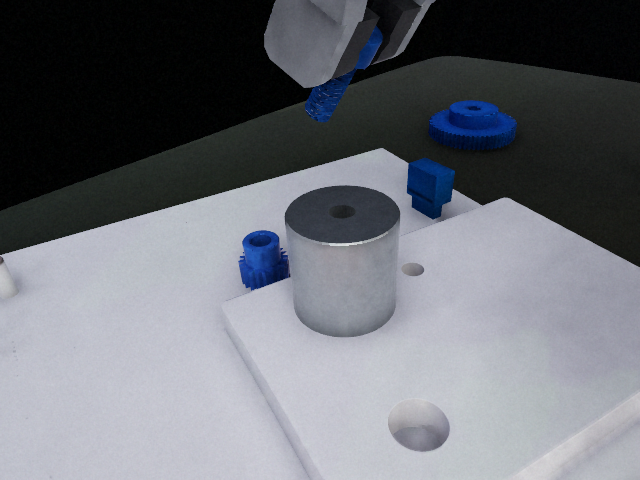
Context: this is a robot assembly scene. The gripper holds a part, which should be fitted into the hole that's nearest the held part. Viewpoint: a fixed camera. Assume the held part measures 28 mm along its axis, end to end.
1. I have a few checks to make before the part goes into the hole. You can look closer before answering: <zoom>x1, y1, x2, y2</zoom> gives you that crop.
<zoom>230, 60, 460, 290</zoom>
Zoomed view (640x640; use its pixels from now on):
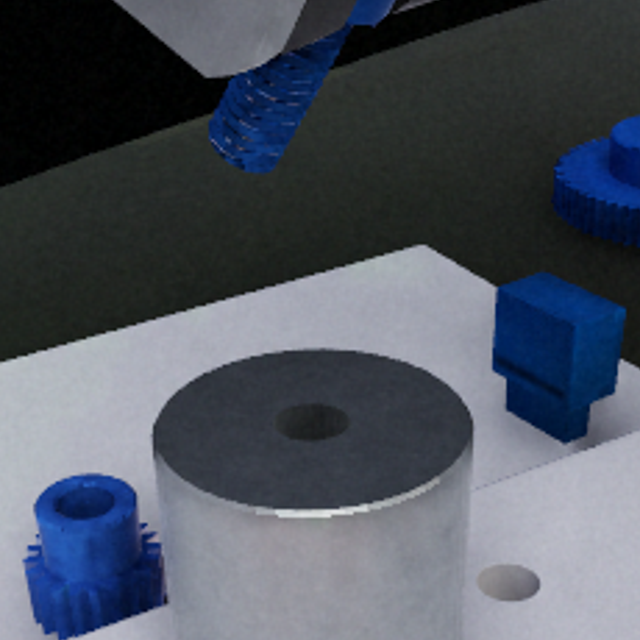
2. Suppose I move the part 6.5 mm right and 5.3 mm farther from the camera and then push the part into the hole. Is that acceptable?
Not yet. Tilt the part's top 25° left and 20° farther from the camera, pivoting on its leading end. Then make that move, and slide it straight in.
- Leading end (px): [241, 146]
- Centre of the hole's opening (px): [311, 422]
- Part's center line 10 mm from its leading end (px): [280, 69]
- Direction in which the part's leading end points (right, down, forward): [-0.38, 0.55, 0.74]
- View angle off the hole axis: 59°
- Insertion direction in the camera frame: [0.05, 0.83, 0.56]
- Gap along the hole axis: 36.1 mm
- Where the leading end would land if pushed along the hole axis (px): [258, 447]
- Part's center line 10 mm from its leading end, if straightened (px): [236, 47]
